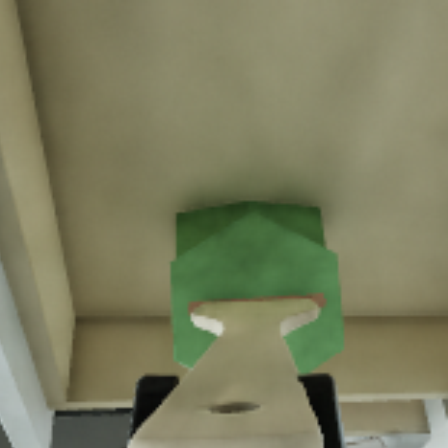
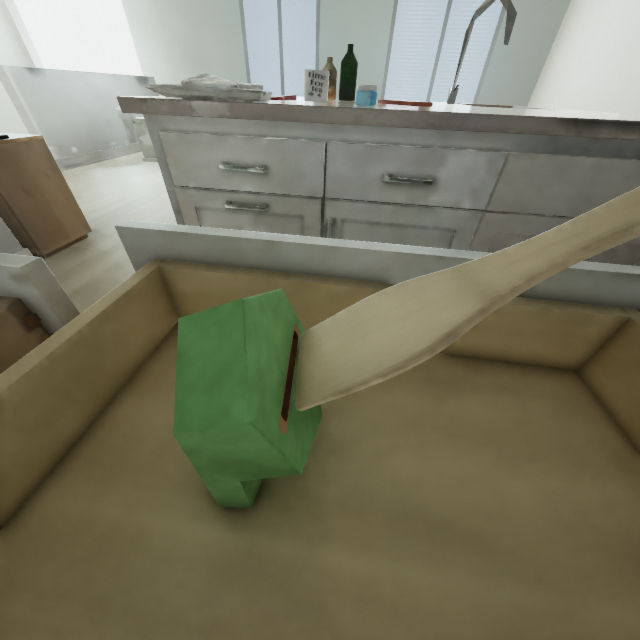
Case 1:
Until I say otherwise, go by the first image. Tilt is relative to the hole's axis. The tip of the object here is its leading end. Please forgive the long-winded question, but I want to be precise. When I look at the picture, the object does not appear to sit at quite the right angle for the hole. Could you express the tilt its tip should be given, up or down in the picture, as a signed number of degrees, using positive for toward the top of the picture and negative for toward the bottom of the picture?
-12.3°

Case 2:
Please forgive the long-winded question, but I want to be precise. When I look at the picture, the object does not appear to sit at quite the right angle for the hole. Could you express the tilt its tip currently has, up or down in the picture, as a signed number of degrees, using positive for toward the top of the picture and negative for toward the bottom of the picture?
+12.3°

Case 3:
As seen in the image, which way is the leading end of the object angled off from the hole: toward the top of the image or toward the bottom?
top

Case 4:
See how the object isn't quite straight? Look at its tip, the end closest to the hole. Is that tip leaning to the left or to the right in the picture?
Right

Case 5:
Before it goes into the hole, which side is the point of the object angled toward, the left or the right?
It's angled toward the right.
